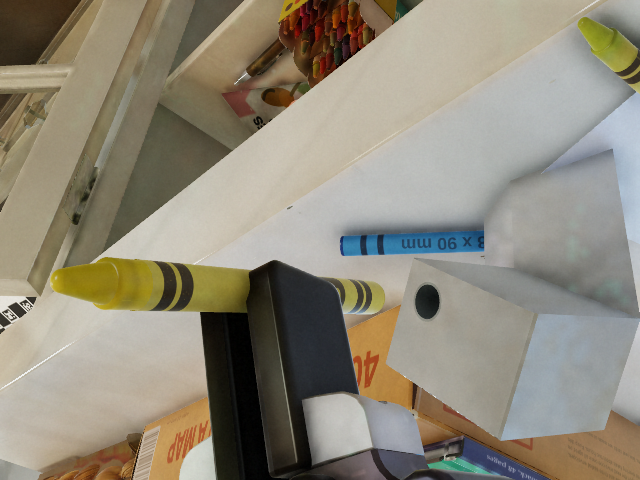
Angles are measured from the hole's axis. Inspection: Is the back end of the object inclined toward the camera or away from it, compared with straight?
The back end is inclined 21° toward the camera.
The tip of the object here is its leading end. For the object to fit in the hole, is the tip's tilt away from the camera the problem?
Yes
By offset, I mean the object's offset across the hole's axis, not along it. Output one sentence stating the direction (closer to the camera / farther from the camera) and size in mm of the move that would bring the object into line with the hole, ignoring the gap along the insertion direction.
Move it 3.8 mm farther from the camera.
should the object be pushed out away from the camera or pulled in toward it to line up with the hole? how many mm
pushed out away from the camera, 3.8 mm
